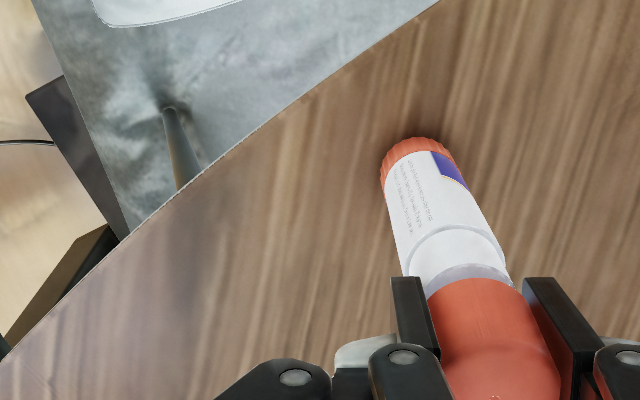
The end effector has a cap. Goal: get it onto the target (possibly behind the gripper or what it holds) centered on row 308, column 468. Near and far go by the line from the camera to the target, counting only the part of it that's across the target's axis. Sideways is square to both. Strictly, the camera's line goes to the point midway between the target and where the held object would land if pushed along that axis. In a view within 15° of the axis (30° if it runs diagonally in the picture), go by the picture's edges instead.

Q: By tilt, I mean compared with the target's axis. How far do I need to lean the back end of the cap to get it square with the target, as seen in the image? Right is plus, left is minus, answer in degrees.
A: 2°

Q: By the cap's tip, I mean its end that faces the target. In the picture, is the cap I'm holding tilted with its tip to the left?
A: No

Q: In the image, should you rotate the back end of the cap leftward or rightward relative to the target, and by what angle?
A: Rightward, 2°

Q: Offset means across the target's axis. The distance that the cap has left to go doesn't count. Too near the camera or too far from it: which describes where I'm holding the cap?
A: Too far from it.

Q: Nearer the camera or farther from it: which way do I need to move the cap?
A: Nearer the camera.
